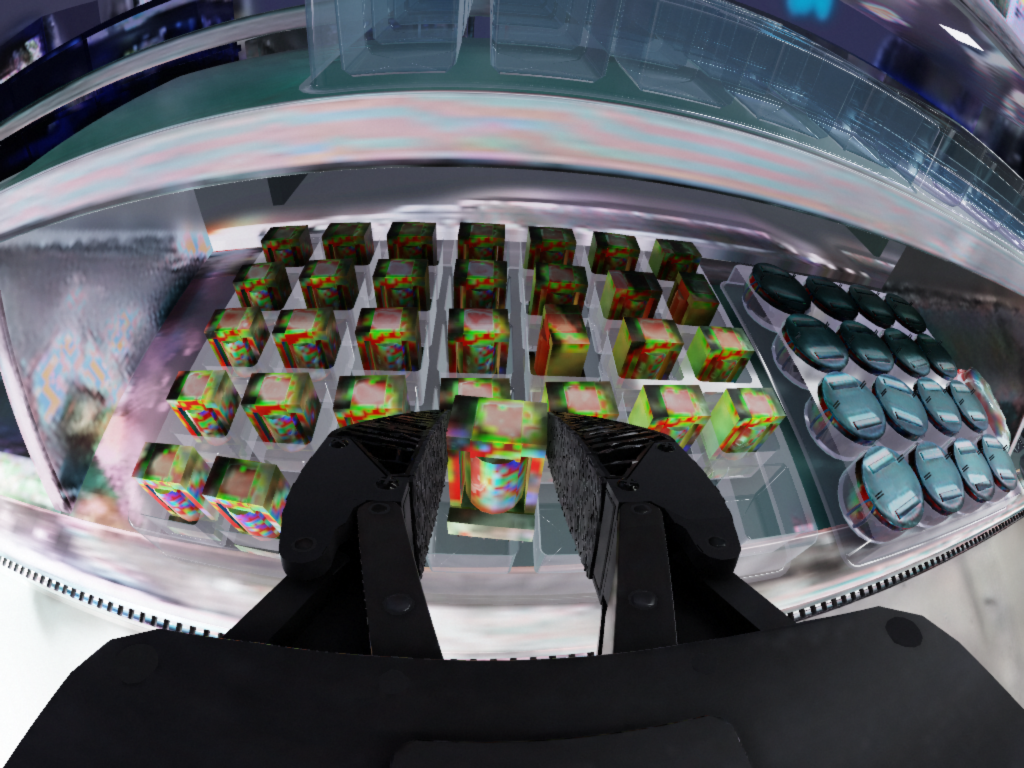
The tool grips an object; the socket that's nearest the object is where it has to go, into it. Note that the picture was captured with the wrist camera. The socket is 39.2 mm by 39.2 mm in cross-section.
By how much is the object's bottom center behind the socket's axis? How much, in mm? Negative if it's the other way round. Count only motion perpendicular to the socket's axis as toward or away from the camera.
0

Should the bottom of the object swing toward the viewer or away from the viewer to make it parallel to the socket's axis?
away

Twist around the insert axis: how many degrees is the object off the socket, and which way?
6°, clockwise

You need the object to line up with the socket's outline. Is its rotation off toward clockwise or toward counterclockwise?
It's off toward clockwise.

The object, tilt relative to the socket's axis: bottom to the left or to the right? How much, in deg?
1 degree right

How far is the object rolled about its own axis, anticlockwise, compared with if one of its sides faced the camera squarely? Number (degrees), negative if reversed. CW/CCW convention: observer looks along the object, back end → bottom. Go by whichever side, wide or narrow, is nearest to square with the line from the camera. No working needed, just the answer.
-3

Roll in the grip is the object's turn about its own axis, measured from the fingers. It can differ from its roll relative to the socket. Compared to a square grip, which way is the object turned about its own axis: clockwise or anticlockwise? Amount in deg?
6 degrees clockwise
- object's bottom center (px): (493, 508)
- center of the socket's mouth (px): (470, 509)
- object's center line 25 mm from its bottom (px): (495, 470)
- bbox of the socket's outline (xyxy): [419, 466, 520, 555]
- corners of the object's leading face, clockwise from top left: (467, 475), (526, 481), (523, 543), (457, 536)
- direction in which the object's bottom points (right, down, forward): [-0.06, 0.76, 0.64]
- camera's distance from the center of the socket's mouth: 19.0 cm
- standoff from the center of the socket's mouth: 4 mm
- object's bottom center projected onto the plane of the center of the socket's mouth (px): (493, 511)
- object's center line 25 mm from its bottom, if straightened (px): (496, 479)
